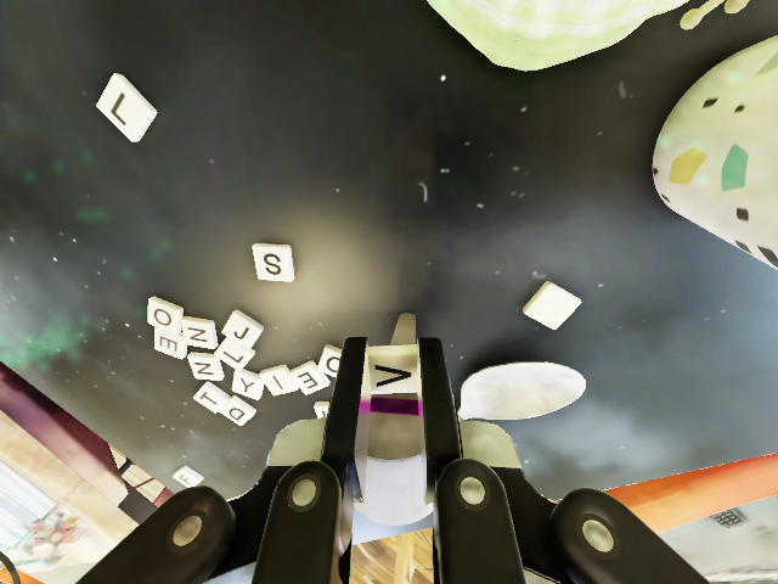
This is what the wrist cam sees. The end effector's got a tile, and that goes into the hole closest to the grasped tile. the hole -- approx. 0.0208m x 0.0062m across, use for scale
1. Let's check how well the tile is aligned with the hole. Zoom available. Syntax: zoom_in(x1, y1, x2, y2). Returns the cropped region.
zoom_in(320, 300, 450, 430)
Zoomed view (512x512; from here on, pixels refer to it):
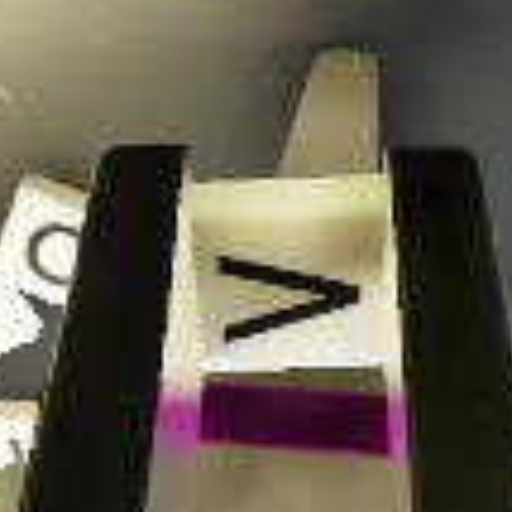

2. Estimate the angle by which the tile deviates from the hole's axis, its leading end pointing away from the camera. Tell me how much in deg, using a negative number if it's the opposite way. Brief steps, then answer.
Leading end at (291, 352)
10 mm back along its center line: (288, 271)
If it were straight, that would be at (287, 258)
The difference has a component of 11.9 px nearer to the camera
At about 8.16 px/mm, that's 11.9 / 8.16 = 1.5 mm
Its rear end leans asin(1.5 / 10) = 9° that way, so its leading end points further from the camera
Final answer: 9

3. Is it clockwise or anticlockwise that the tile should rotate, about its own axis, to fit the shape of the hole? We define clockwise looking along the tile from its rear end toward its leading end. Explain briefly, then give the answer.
Across its leading end, its midline runs from (182, 356) to (400, 347)
Matched to the hole, that would run from (183, 342) to (401, 361)
So it's rolled about 9° anticlockwise
Final answer: Clockwise
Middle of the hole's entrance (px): (287, 417)
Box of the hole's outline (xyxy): [163, 382, 407, 455]
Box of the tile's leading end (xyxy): [181, 327, 403, 377]
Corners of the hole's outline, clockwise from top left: (178, 382), (407, 399), (404, 455), (163, 436)
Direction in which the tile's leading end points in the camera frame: [0.03, 0.82, 0.57]
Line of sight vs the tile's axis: 38 deg
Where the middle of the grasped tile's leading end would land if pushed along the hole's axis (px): (293, 413)
